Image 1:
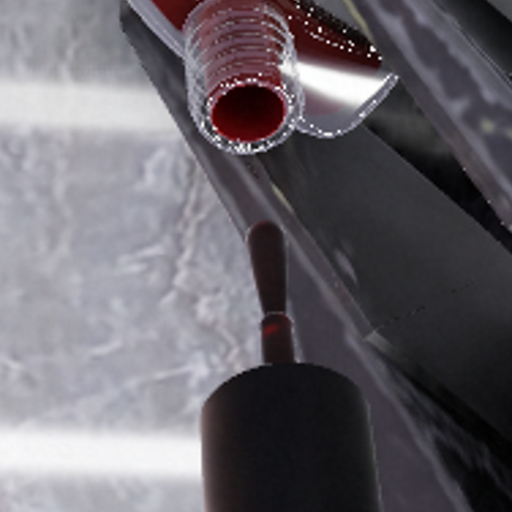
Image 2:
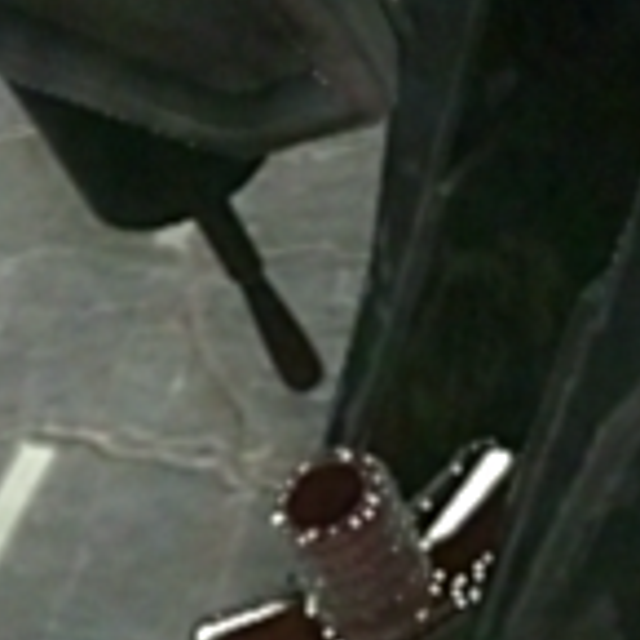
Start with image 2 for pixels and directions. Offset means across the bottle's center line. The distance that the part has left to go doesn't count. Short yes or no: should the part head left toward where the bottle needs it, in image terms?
Yes
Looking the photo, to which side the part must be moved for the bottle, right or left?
Left
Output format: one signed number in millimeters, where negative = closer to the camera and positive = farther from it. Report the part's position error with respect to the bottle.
-1.3
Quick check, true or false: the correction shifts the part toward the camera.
False
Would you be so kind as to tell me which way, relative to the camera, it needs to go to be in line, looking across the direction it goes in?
Away from the camera
